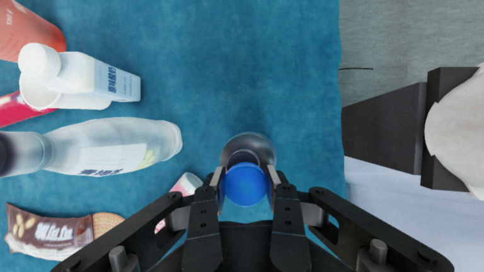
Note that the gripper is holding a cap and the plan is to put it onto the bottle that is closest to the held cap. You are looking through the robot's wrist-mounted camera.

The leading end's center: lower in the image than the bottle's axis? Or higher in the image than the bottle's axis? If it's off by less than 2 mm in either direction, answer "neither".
lower
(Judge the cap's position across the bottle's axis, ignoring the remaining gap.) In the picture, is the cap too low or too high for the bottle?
It's too low in the picture.
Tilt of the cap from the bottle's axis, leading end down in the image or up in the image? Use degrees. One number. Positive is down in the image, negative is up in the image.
0
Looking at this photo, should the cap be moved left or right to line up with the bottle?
It should be moved left.
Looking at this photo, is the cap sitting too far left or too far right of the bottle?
It's sitting too far right.
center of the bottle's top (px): (242, 167)
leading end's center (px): (245, 181)
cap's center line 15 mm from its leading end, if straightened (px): (243, 186)
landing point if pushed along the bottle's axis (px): (245, 180)
